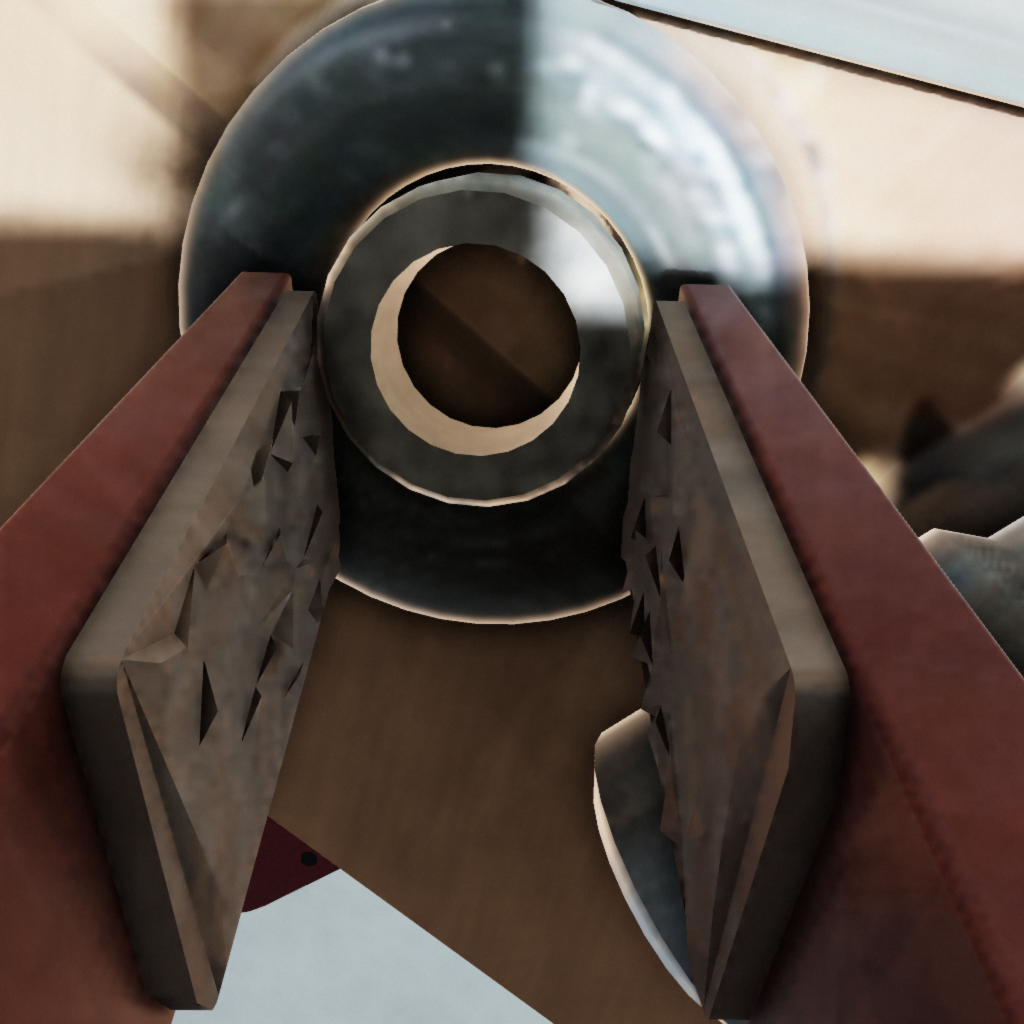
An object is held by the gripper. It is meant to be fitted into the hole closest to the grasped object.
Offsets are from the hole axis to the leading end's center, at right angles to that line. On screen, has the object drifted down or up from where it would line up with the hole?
Up
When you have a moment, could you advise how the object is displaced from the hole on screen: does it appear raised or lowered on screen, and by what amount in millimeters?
Raised, 1.1 mm
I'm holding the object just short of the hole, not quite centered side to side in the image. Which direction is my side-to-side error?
Rightward.
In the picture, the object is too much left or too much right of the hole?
Too much right
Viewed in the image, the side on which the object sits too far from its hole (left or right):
Right
